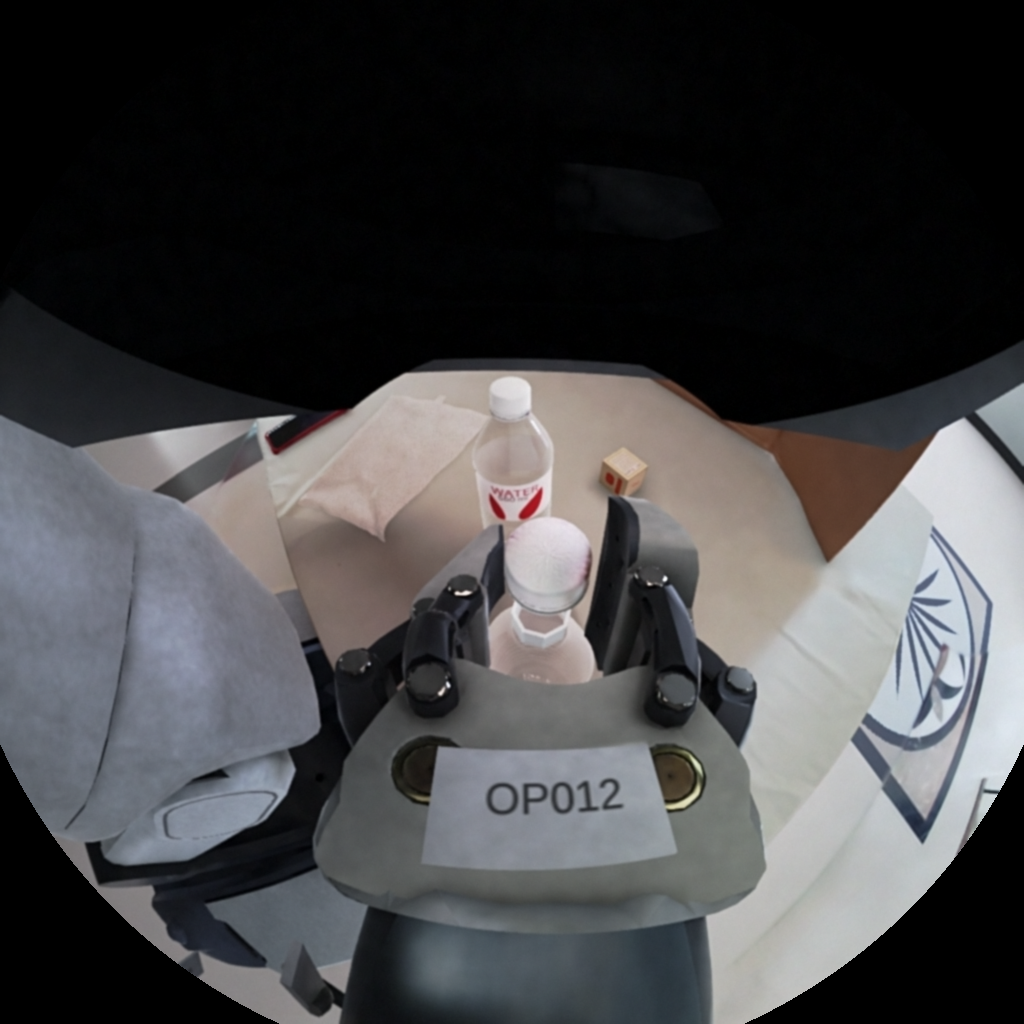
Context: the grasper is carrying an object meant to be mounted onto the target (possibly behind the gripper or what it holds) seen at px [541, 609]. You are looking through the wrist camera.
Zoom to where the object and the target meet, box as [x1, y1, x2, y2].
[470, 510, 630, 670]
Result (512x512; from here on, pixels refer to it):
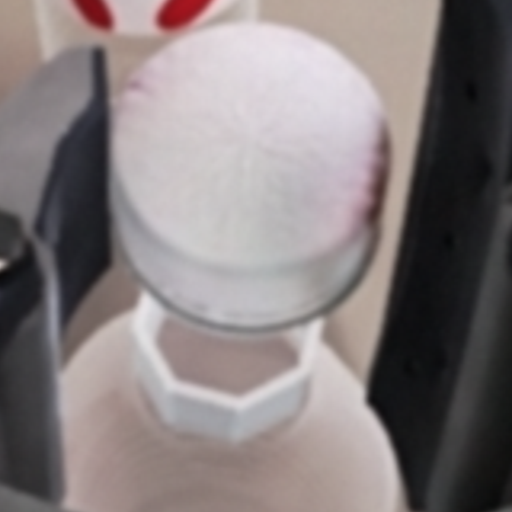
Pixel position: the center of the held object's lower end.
[248, 208]
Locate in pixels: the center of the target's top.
[229, 317]
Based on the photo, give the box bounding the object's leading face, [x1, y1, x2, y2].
[113, 90, 382, 337]
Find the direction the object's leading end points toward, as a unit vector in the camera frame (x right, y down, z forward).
[0.04, 0.54, 0.84]
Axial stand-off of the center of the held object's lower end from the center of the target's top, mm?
27.3 mm
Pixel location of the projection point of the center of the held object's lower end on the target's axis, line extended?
[239, 228]
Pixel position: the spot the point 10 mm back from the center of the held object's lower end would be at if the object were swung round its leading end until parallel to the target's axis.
[252, 167]
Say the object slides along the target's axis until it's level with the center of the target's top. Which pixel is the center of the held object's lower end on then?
[237, 299]
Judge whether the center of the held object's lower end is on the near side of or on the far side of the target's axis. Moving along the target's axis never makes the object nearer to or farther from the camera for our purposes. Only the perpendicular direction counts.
Far side
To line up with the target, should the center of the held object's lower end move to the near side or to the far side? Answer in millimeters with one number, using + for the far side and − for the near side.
-3.0
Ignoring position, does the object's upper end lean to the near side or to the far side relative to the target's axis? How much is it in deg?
5 degrees to the near side
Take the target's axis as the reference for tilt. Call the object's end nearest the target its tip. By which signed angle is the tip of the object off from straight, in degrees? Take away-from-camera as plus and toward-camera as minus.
+5°
